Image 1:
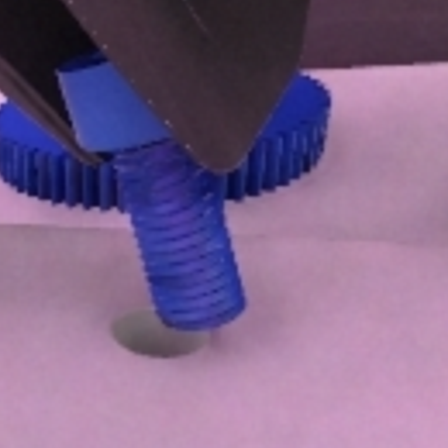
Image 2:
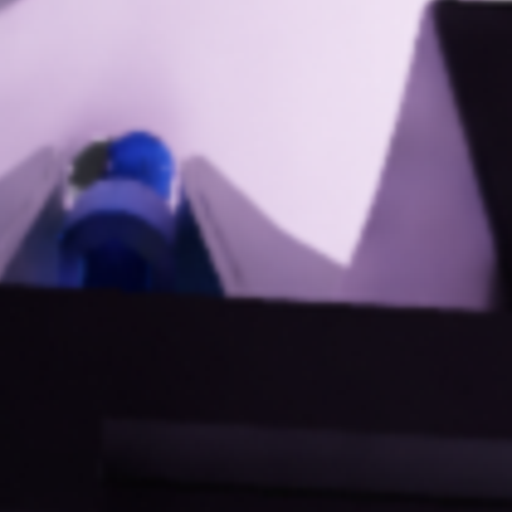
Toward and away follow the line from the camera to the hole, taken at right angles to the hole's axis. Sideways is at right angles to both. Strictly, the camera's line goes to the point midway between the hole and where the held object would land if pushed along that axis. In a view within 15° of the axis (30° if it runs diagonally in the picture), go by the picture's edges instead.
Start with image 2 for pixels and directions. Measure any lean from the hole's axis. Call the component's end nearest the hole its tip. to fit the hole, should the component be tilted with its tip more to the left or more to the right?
left
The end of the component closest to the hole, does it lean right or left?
It leans right.
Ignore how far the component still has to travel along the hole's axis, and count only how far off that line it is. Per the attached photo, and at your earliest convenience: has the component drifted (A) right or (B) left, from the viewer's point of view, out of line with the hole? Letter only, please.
A
